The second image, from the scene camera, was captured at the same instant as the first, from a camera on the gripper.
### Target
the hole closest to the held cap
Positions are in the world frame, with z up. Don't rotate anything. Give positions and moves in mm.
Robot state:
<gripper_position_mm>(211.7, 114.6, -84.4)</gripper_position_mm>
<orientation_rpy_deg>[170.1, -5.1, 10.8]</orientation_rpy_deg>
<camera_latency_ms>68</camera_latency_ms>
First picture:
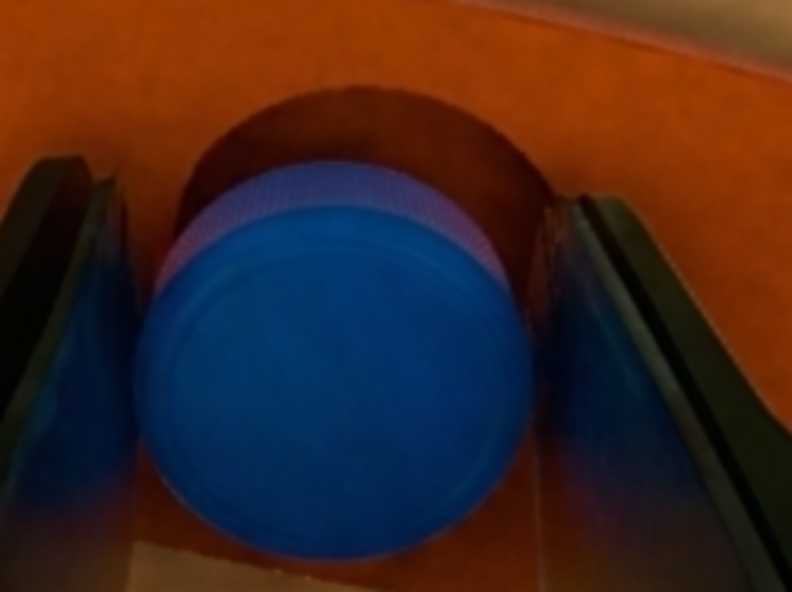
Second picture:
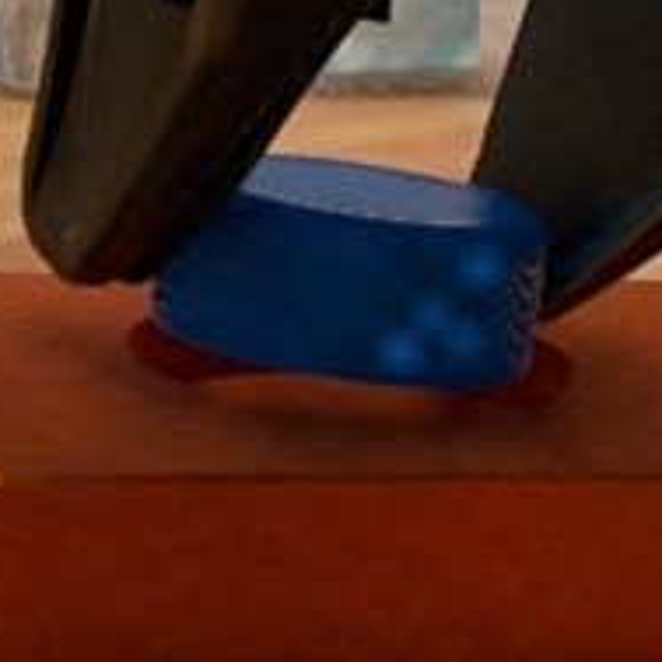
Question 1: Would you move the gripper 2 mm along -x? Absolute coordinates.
(209.7, 114.6, -84.4)
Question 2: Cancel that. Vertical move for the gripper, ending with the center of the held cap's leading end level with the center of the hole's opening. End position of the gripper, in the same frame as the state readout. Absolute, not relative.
(211.7, 114.6, -86.5)
